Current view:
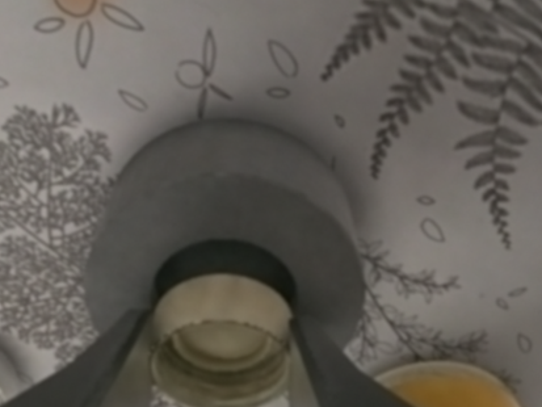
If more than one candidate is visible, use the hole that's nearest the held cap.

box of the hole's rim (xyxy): [150, 238, 297, 357]
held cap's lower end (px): (223, 324)
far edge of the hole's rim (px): (221, 357)
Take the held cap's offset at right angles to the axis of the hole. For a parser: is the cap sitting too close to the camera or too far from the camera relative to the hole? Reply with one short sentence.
It is too far from the camera.
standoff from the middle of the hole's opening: 4.2 mm
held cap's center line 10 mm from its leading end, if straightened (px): (221, 354)
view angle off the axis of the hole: 37°
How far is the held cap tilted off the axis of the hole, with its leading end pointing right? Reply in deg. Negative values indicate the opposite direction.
-1
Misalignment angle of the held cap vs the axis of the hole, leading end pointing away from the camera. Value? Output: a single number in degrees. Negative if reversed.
-8
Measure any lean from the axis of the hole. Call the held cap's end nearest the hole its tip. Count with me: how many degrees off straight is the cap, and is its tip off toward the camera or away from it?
8 degrees, toward the camera.
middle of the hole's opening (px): (224, 301)
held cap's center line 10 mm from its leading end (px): (221, 359)
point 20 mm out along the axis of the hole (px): (220, 362)
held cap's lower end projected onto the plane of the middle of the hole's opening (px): (223, 312)
